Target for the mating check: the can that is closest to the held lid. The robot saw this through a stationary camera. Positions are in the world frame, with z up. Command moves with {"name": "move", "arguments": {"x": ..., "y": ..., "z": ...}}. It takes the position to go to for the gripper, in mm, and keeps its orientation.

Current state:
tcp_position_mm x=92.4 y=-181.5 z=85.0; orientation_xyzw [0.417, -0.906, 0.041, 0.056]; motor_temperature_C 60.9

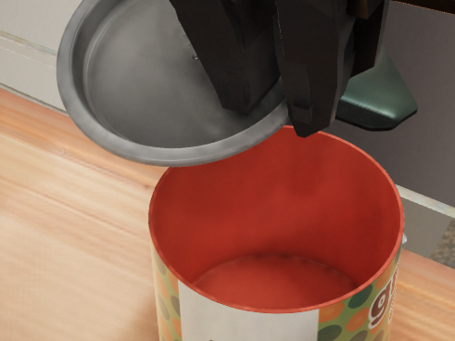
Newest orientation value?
[0.417, -0.906, 0.041, 0.056]
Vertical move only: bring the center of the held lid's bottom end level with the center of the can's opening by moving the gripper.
{"name": "move", "arguments": {"x": 92.4, "y": -181.5, "z": 56.0}}
